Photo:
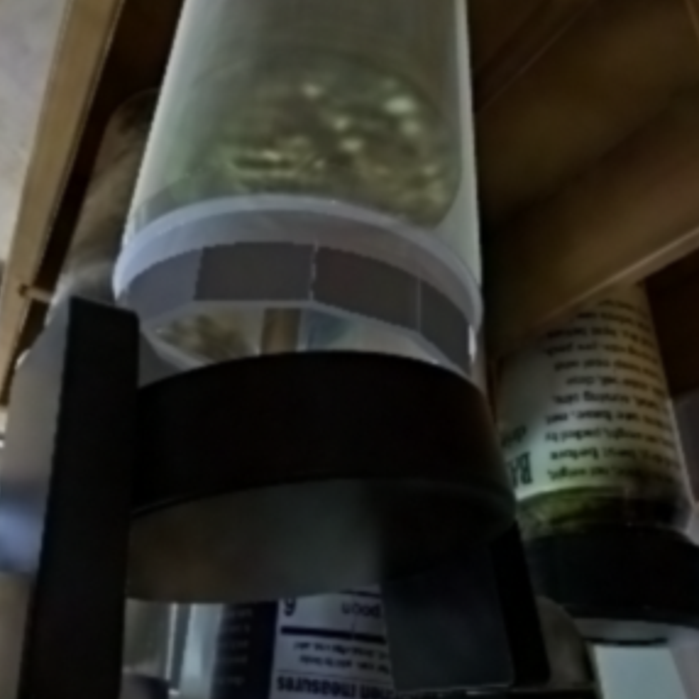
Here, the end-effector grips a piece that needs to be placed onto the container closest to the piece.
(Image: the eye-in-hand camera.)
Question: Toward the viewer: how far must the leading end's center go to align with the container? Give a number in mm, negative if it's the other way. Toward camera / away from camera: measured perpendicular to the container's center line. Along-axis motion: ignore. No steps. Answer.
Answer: 3.6
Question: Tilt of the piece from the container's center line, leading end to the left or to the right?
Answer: left
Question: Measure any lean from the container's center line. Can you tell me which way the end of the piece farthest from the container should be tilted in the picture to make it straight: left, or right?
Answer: Left
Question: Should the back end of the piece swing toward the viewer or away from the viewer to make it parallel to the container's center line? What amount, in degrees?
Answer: 2.5° away
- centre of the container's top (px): (285, 398)
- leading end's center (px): (281, 454)
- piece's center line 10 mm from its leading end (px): (291, 534)
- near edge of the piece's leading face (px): (291, 346)
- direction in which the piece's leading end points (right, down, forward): [-0.11, -0.85, 0.51]
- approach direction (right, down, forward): [0.10, -0.87, 0.48]
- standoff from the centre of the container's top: 6.0 mm
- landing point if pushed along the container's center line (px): (286, 410)
